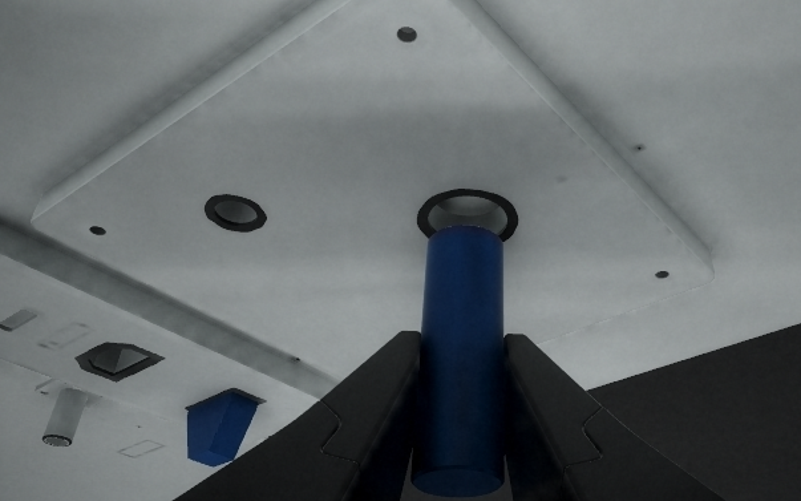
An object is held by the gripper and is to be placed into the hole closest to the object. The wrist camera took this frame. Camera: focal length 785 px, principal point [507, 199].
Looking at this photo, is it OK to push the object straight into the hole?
Yes. It's lined up and straight, so guide it straight in.
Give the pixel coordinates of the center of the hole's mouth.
[467, 220]
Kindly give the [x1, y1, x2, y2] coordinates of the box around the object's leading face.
[427, 223, 503, 266]
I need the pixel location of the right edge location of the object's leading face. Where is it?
[503, 246]
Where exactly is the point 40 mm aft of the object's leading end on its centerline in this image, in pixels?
[459, 429]
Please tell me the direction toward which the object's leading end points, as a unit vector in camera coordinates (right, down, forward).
[-0.01, -0.79, 0.61]
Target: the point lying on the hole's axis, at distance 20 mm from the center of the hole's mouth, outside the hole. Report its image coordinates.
[465, 300]
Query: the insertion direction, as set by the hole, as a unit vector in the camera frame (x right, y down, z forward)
[-0.01, -0.78, 0.62]
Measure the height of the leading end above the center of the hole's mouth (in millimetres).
6.4 mm
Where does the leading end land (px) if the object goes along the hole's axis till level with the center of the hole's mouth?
[466, 221]
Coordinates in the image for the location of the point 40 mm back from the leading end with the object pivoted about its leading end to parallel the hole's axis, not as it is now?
[460, 427]
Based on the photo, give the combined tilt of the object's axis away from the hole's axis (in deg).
1°
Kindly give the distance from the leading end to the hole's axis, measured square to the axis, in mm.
0.4 mm
